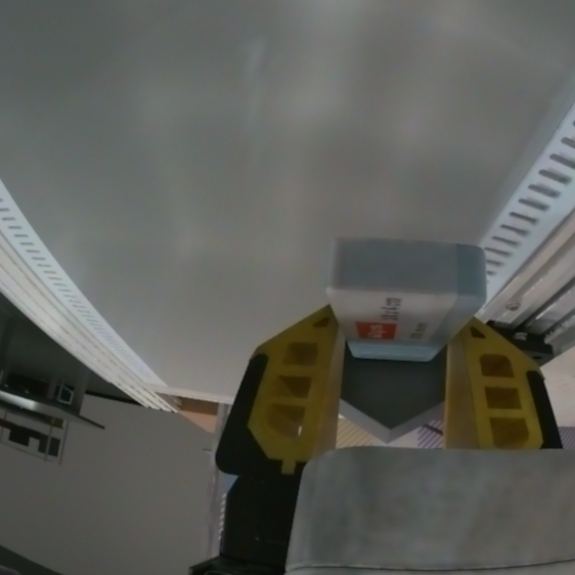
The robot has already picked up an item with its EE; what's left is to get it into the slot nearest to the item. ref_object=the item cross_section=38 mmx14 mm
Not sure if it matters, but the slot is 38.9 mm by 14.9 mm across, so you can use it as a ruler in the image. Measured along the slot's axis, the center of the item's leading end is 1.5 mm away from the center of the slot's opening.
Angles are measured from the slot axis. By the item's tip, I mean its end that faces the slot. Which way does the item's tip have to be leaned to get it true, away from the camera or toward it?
Toward
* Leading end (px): (392, 345)
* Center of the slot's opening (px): (392, 347)
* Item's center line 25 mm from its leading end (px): (394, 335)
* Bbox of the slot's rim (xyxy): [352, 332, 432, 363]
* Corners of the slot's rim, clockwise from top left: (354, 332), (431, 335), (432, 363), (352, 359)
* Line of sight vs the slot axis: 24°
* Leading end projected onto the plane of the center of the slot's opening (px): (392, 347)
